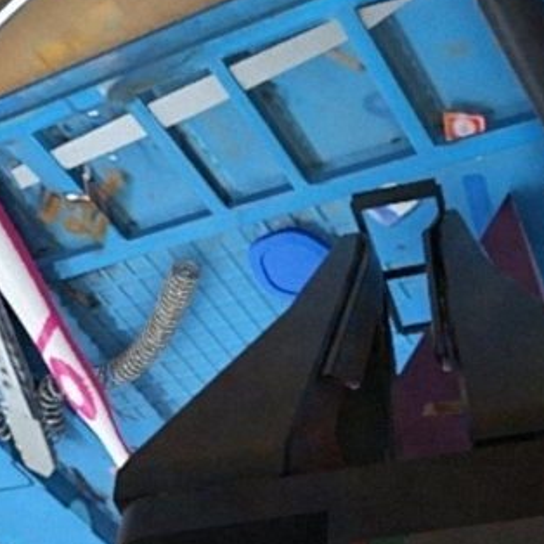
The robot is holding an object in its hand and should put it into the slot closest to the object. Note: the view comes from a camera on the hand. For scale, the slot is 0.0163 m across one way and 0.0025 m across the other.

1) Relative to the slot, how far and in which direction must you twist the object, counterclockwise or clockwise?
Twist it 12° clockwise.

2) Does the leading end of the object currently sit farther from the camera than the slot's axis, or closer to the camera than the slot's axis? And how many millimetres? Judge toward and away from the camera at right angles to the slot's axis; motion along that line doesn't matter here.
Farther, 4.5 mm

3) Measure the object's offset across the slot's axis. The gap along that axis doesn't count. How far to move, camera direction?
4.5 mm toward the camera.
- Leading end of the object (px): [434, 328]
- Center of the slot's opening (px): [470, 406]
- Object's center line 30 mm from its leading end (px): [398, 200]
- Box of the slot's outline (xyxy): [429, 398, 511, 414]
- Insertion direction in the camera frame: [0.37, 0.72, 0.58]
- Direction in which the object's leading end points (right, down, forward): [0.25, 0.76, 0.59]
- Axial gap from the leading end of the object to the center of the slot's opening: 18.1 mm
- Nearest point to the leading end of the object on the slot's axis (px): [440, 343]
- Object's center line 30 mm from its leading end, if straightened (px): [377, 208]
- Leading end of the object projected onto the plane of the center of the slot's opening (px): [464, 390]
